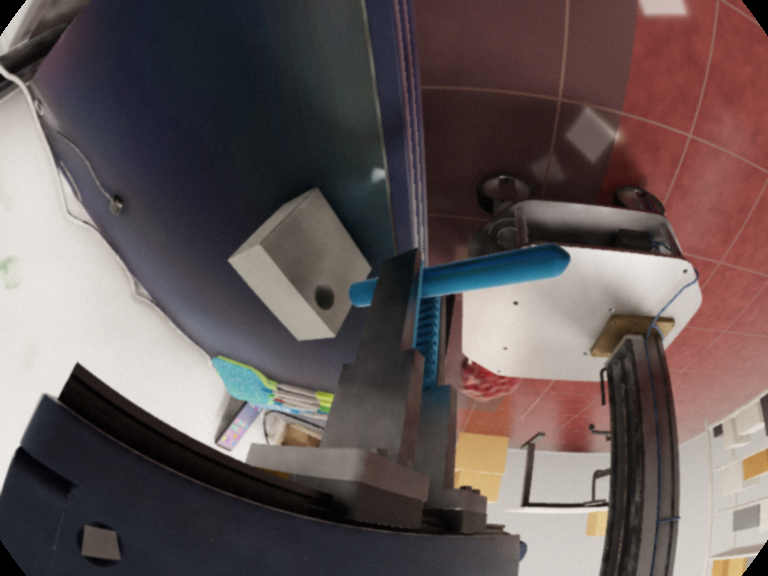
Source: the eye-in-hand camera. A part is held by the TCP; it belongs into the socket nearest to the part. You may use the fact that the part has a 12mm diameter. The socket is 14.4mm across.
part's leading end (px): (357, 294)
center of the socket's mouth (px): (324, 296)
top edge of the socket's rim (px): (321, 282)
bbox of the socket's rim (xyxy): [314, 282, 334, 310]
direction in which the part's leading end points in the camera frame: [-0.78, 0.14, 0.61]
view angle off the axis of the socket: 46.0 deg
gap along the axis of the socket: 21.2 mm
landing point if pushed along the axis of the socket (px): (325, 301)
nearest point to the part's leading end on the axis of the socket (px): (355, 289)
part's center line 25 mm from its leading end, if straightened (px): (401, 285)

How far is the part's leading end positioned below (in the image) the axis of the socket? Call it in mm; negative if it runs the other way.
2.5

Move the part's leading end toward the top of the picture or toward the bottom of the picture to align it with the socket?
up

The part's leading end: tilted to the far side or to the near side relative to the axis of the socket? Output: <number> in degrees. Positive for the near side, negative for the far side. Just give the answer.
-4.2

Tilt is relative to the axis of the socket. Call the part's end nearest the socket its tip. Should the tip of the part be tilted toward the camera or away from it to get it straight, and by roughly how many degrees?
Toward the camera, 4.2°

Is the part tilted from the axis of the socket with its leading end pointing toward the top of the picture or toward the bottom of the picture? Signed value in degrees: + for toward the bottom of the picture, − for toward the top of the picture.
-1.3

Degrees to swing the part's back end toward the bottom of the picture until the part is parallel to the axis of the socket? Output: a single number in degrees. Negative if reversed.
-1.3
